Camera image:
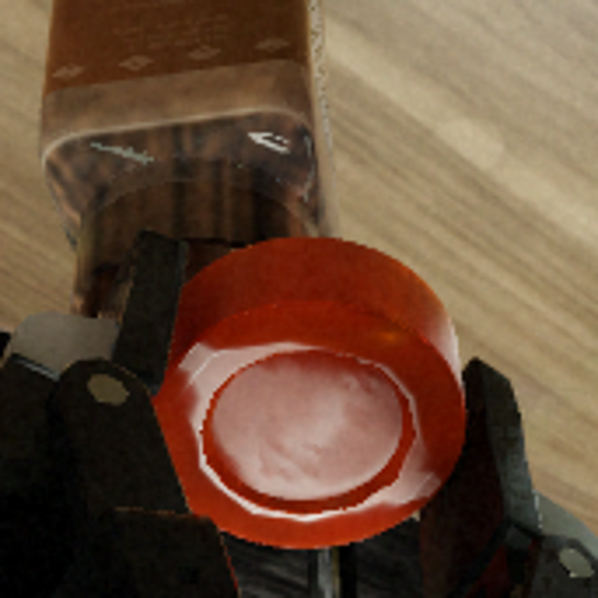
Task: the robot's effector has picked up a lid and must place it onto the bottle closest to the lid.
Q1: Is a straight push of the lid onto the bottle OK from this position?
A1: No. Tilt the lid's rear end 17° away from the viewer, pivoting on its leading end. Shift the lid 0.0158 m to the left. Then push it straight on.
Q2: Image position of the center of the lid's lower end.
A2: [306, 365]
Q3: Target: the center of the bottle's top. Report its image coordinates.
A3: [197, 321]
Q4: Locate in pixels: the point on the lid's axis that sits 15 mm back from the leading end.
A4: [308, 429]
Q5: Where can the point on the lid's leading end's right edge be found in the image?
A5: [457, 364]
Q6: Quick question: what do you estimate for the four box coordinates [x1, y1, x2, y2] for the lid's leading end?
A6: [152, 234, 456, 481]
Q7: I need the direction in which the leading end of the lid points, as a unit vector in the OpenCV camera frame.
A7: [-0.06, -0.57, 0.82]
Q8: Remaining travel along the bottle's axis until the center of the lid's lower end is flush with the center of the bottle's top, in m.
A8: 0.0090 m
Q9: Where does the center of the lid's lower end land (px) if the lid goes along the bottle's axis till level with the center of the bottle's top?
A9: [303, 317]
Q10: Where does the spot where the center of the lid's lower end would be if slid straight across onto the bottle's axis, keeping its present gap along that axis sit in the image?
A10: [196, 369]
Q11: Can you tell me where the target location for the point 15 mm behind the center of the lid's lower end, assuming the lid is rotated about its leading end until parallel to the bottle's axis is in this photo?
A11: [310, 451]
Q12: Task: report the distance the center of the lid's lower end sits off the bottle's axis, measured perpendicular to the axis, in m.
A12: 0.0158 m
